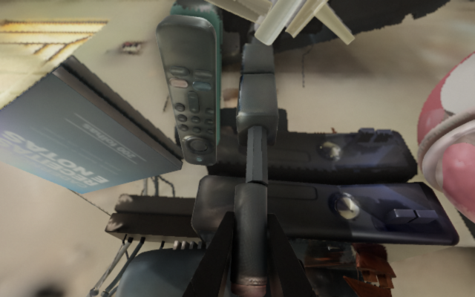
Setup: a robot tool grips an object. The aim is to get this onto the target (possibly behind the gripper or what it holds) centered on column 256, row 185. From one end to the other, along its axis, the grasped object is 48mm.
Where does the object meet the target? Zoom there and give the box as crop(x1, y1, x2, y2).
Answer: crop(200, 140, 340, 280)
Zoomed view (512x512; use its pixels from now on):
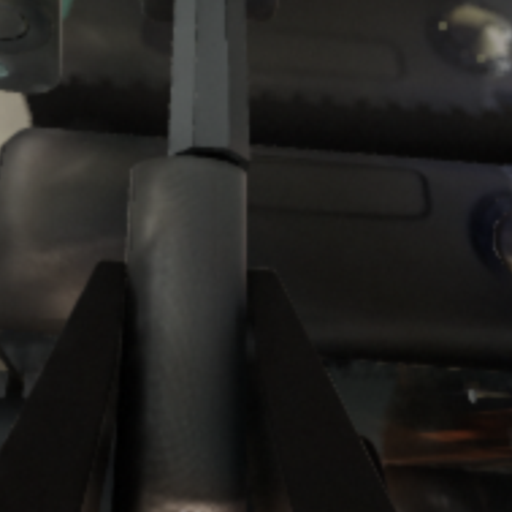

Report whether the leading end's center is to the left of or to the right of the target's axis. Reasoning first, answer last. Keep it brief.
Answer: Leading end at (188, 174), target at (208, 166)
Gap along the axis ≈ 1.7 mm
Pushed straight on, it lands at (188, 163)
Its miss has a component of 19.8 px left
Scale that way ≈ 6.67 px/mm
Offset = 19.8 / 6.67 = 3.0 mm
So: Left

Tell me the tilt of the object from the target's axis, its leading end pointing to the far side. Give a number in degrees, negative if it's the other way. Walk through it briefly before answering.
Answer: If it were straight, the object would be seen about 64° from end-on
It's seen about 73° from end-on
Its rear end leans 73 - 64 = 9° to the far side, so its leading end points to the near side
So: -9

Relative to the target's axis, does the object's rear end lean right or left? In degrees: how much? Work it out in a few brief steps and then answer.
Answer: Leading end at (188, 174)
30 mm back along its center line: (181, 401)
If it were straight, that would be at (182, 396)
The difference has a component of 1.4 px left
At about 7.91 px/mm, that's 1.4 / 7.91 = 0.2 mm
Its rear end leans asin(0.2 / 30) = 0° that way
So: 0°
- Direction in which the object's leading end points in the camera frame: [0.06, -0.88, 0.47]
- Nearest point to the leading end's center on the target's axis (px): (208, 177)
